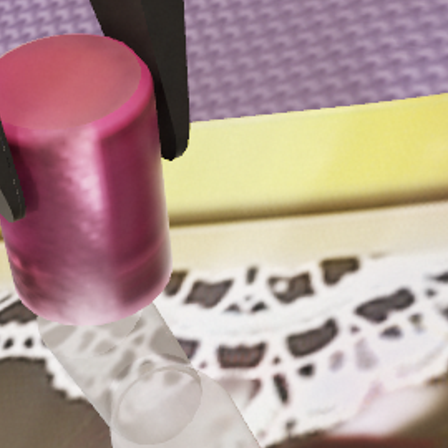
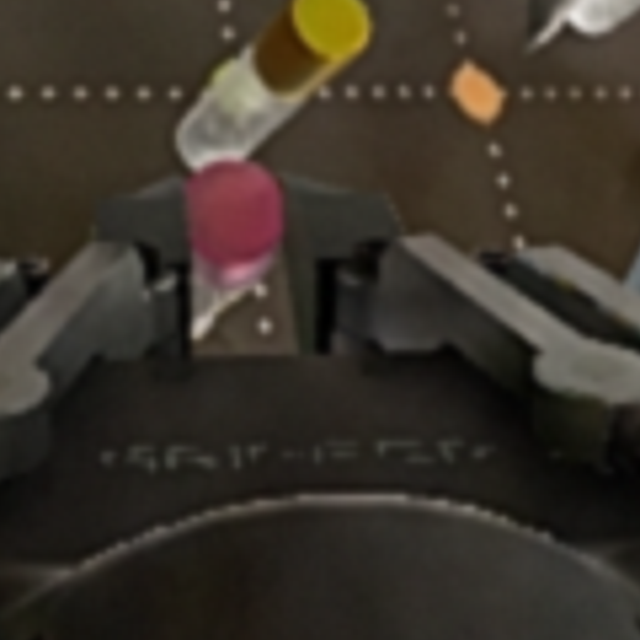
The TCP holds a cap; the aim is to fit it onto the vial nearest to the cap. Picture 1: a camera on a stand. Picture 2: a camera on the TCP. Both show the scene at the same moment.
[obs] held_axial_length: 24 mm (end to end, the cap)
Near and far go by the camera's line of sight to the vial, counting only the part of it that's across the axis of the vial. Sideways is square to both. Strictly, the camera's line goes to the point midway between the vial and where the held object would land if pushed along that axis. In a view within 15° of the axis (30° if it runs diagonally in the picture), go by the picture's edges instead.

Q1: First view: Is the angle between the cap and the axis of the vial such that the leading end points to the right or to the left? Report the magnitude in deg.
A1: Left, 18 deg

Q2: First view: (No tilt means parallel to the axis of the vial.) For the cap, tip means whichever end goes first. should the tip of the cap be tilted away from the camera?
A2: yes

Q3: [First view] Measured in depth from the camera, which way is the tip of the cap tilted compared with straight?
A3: Toward the camera

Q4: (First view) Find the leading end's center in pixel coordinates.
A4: (92, 268)

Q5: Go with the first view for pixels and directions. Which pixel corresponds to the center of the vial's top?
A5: (90, 308)

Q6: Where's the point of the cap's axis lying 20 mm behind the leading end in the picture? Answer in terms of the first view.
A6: (66, 112)

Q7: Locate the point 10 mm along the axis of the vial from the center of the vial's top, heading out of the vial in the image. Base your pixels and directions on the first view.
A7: (54, 257)

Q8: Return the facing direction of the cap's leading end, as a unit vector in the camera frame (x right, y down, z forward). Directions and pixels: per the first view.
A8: [0.12, 0.70, 0.71]

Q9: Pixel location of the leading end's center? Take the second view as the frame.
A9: (227, 241)

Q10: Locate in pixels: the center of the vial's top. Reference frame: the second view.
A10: (228, 258)

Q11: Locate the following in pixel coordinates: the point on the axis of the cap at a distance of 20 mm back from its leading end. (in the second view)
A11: (232, 213)

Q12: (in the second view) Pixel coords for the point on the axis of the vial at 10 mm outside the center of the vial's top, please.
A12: (248, 242)

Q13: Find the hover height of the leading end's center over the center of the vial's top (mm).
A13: 6 mm

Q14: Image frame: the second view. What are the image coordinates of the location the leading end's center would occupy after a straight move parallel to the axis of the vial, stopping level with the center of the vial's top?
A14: (214, 251)

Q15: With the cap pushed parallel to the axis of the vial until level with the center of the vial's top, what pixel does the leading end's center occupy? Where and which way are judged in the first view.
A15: (113, 300)

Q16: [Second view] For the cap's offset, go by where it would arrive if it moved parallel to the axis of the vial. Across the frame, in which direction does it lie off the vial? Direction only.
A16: left
